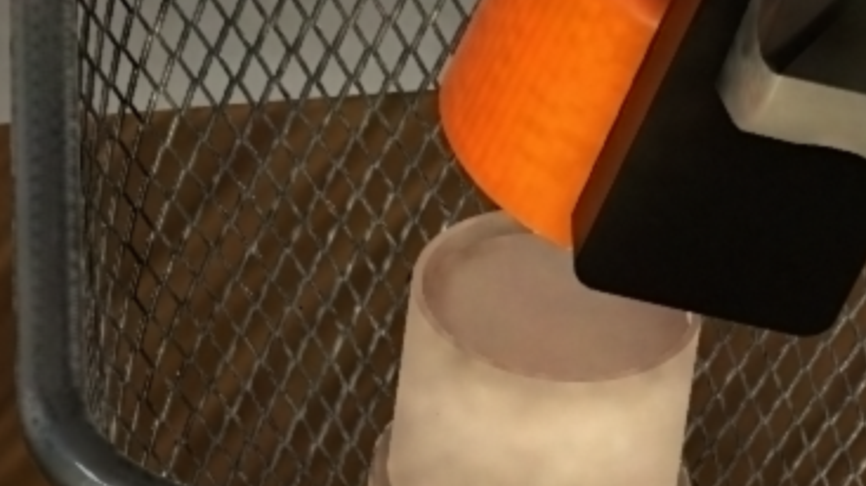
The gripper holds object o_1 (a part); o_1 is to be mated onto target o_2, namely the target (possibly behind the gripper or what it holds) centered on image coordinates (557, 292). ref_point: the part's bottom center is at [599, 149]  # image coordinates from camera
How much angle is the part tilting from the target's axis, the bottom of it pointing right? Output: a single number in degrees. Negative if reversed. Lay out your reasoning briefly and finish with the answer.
Bottom at [599, 149]
10 mm back along its center line: [645, 60]
If it were straight, that would be at [613, 47]
The difference has a component of 33.5 px right
At about 12.58 px/mm, that's 33.5 / 12.58 = 2.7 mm
Its tail end leans asin(2.7 / 10) = 16° that way, so its bottom points left
So: -16

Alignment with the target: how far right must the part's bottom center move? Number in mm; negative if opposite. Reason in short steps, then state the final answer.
Bottom at [599, 149], target at [557, 292]
Gap along the axis ≈ 15.6 mm
Pushed straight on, it lands at [579, 305]
Its miss has a component of 23.0 px right
Scale that way ≈ 12.24 px/mm
Offset = 23.0 / 12.24 = 1.9 mm
So: -1.9

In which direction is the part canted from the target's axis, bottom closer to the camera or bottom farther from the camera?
Farther

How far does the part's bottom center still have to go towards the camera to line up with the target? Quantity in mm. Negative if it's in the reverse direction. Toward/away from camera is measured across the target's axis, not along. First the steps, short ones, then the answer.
Bottom at [599, 149], target at [557, 292]
Gap along the axis ≈ 15.6 mm
Pushed straight on, it lands at [579, 305]
Its miss has a component of 9.3 px closer to the camera
Scale that way ≈ 7.18 px/mm
Offset = 9.3 / 7.18 = 1.3 mm
So: -1.3
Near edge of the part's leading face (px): [582, 257]
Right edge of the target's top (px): [703, 311]
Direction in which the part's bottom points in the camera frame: [-0.39, 0.71, 0.59]
